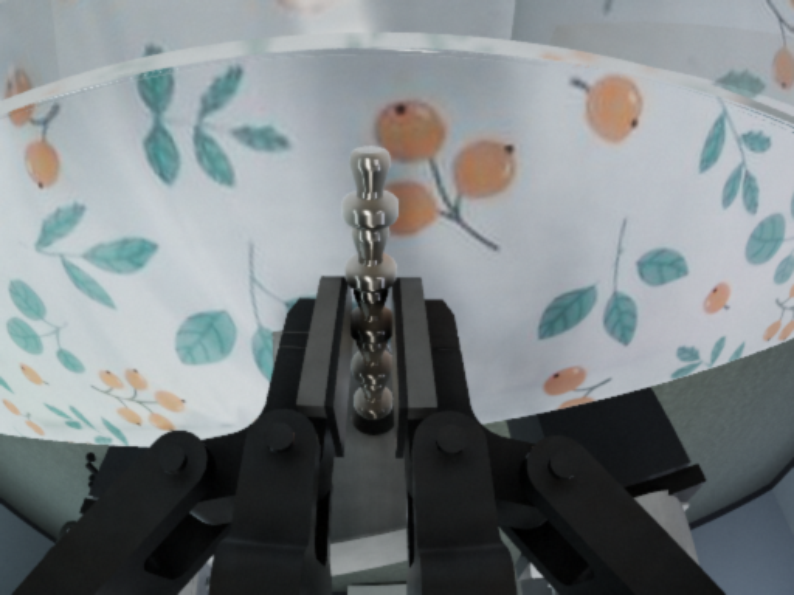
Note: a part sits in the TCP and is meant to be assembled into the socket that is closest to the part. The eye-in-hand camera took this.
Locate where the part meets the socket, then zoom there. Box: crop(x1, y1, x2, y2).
crop(270, 310, 460, 500)
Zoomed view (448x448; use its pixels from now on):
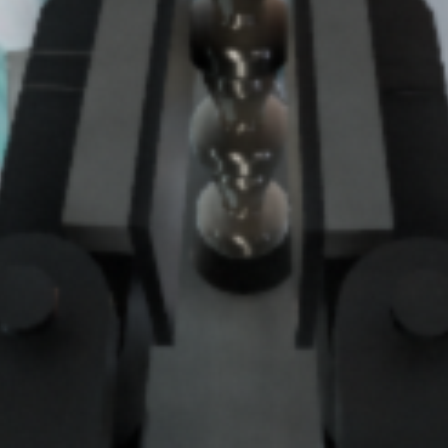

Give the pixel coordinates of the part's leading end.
(243, 227)

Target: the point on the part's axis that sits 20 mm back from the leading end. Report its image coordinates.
(240, 124)

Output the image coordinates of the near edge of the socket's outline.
(246, 294)

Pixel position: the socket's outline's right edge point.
(299, 249)

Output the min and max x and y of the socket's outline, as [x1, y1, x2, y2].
[191, 209, 299, 294]

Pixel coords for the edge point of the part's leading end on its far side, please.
(242, 194)

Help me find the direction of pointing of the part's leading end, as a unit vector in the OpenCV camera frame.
[-0.03, 0.81, 0.59]

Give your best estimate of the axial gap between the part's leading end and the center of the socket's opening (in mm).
3.1

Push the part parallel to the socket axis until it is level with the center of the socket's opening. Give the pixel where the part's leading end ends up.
(244, 241)

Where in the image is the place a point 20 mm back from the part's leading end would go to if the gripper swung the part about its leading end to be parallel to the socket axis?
(240, 122)

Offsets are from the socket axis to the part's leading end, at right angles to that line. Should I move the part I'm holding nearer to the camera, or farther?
I should move it nearer.

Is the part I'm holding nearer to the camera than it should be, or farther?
It's farther than it should be.
